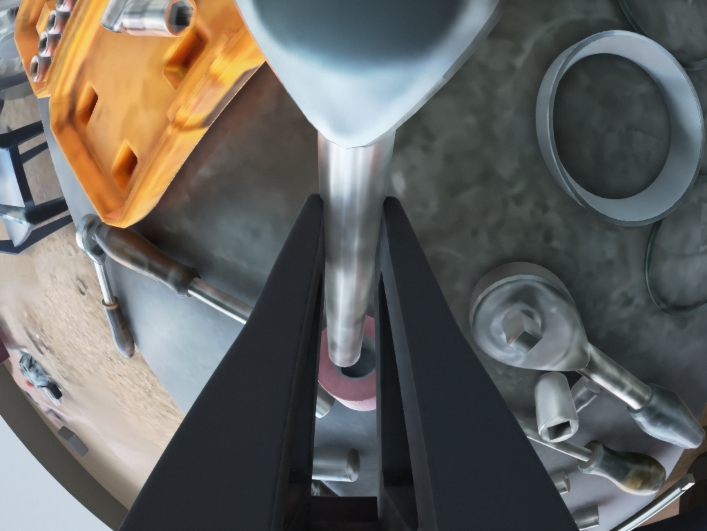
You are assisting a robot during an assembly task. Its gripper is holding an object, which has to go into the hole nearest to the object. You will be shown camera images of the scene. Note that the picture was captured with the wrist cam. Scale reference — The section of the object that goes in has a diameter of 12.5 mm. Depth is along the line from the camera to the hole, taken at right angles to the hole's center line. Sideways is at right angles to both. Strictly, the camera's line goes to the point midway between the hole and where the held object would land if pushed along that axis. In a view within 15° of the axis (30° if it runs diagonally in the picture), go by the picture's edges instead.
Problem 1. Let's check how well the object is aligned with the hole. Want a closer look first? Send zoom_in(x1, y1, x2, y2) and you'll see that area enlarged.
zoom_in(280, 280, 400, 400)
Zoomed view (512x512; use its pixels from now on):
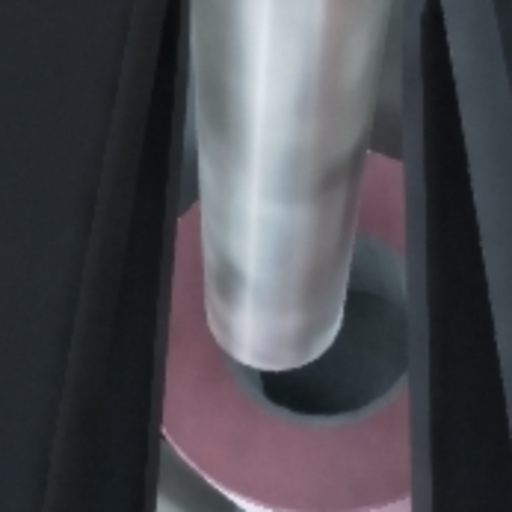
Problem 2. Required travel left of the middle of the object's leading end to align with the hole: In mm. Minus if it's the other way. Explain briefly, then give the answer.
Leading end at [274, 314], hole at [323, 324]
Gap along the axis ≈ 3.8 mm
Pushed straight in, it lands at [280, 324]
Its miss has a component of 39.3 px left
Scale that way ≈ 10.44 px/mm
Offset = 39.3 / 10.44 = 3.8 mm
Answer: -3.8
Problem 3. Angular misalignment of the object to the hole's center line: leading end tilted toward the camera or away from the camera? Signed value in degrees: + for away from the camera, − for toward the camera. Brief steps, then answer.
Leading end at [274, 314]
30 mm back along its center line: [282, 159]
If it were straight, that would be at [214, 207]
The difference has a component of 16.1 px away from the camera
At about 12.25 px/mm, that's 16.1 / 12.25 = 1.3 mm
Its back end leans asin(1.3 / 30) = 2° that way, so its leading end points toward the camera
Answer: -2
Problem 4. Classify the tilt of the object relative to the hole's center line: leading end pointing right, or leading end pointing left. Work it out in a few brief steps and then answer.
Leading end at [274, 314]
30 mm back along its center line: [282, 159]
If it were straight, that would be at [214, 207]
The difference has a component of 82.6 px right
At about 13.36 px/mm, that's 82.6 / 13.36 = 6.2 mm
Its back end leans asin(6.2 / 30) = 12° that way, so its leading end points left
Answer: Left
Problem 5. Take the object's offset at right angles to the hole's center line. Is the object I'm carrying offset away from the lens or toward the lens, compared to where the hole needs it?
It's offset away from the lens.
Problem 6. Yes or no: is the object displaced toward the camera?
No
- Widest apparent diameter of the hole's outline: 189 px
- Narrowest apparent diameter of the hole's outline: 178 px
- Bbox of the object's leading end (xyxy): [206, 254, 341, 376]
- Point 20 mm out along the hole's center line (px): [295, 262]
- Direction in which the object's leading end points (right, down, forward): [-0.05, 0.62, 0.79]
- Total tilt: 12 deg
